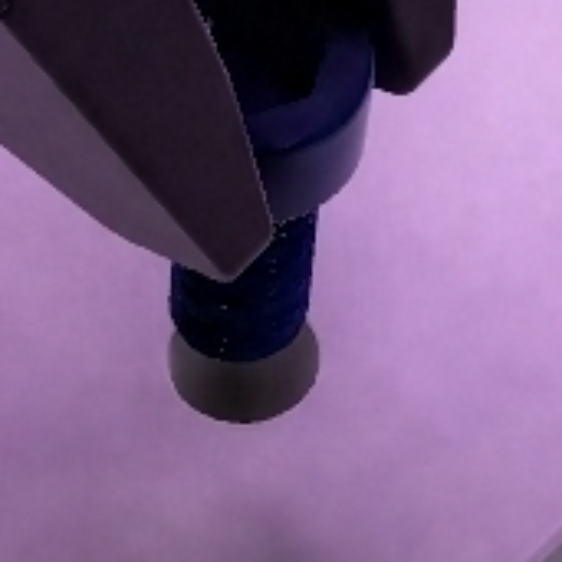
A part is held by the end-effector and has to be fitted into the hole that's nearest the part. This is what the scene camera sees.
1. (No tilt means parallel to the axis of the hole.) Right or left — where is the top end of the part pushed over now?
It is pushed over to the right.
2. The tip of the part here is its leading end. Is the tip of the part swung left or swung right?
It's swung left.
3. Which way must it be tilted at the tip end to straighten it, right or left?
right
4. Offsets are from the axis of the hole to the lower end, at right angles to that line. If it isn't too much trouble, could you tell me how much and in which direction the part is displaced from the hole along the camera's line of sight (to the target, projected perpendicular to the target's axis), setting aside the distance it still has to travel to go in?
3.1 mm toward the camera
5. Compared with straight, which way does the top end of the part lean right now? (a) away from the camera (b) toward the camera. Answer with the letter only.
b
